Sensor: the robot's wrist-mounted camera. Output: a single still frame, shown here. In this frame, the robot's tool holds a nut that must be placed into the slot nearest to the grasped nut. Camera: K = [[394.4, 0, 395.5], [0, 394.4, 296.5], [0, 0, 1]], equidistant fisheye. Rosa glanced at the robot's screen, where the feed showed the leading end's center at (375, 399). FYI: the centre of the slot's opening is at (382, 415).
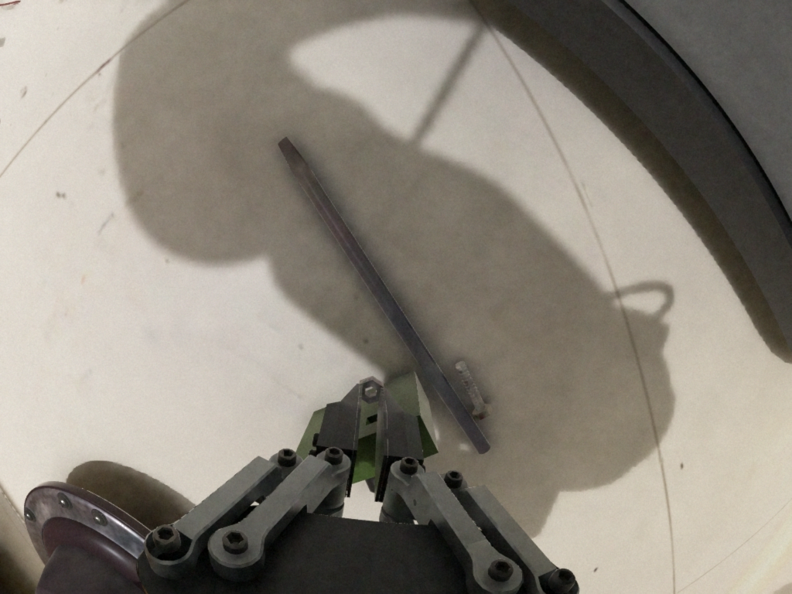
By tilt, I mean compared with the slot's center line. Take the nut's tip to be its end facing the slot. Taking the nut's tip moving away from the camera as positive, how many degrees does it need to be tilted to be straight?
-7°
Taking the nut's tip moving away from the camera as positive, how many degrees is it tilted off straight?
7°
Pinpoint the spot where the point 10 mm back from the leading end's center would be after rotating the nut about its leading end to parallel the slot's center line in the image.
(365, 380)
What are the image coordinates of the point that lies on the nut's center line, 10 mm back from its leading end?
(366, 381)
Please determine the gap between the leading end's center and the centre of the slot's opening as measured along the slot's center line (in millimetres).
7.3 mm
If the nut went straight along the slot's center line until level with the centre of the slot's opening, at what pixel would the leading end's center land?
(382, 412)
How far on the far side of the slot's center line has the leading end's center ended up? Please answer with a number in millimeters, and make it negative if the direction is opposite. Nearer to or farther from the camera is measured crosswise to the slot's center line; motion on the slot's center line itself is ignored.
2.5
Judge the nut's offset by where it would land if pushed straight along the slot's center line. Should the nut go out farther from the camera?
No
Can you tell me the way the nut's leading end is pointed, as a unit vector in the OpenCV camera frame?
[0.37, 0.89, 0.25]
